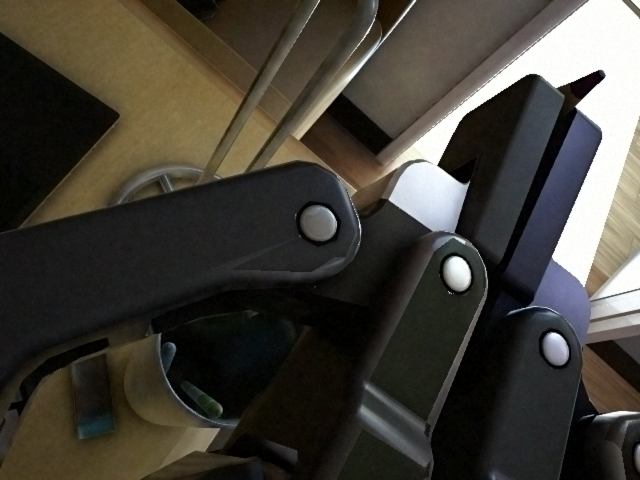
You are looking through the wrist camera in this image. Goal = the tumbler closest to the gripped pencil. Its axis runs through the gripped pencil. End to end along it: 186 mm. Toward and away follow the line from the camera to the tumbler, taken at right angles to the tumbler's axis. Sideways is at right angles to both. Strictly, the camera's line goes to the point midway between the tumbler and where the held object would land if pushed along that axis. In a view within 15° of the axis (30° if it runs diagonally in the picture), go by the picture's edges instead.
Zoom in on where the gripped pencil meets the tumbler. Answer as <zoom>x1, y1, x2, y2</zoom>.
<zoom>70, 110, 440, 480</zoom>
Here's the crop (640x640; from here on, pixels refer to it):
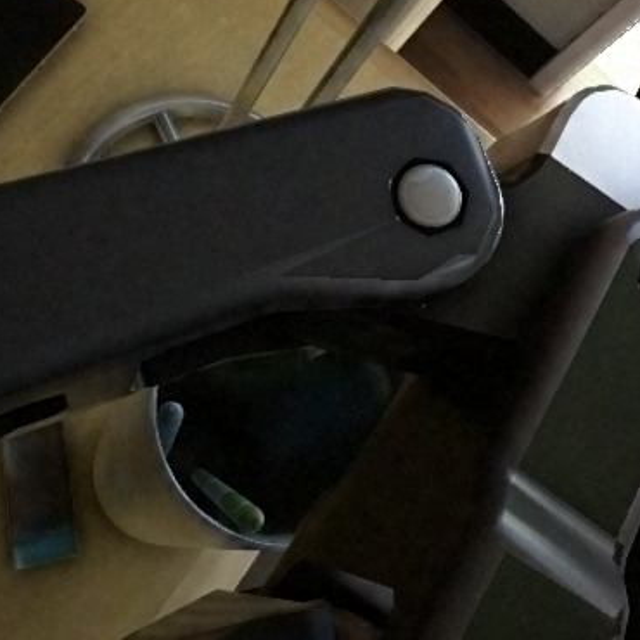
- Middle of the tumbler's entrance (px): [292, 403]
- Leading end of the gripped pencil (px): [306, 348]
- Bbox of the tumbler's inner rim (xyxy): [157, 277, 411, 542]
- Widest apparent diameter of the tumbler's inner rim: 265 px
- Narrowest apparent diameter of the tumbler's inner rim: 253 px
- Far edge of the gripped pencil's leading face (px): [315, 343]
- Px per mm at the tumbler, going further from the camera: 3.4
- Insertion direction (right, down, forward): [-0.42, 0.32, 0.85]
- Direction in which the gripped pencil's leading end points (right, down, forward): [-0.42, 0.32, 0.85]
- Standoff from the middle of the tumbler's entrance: 23.6 mm
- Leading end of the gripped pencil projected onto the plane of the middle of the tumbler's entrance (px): [281, 365]
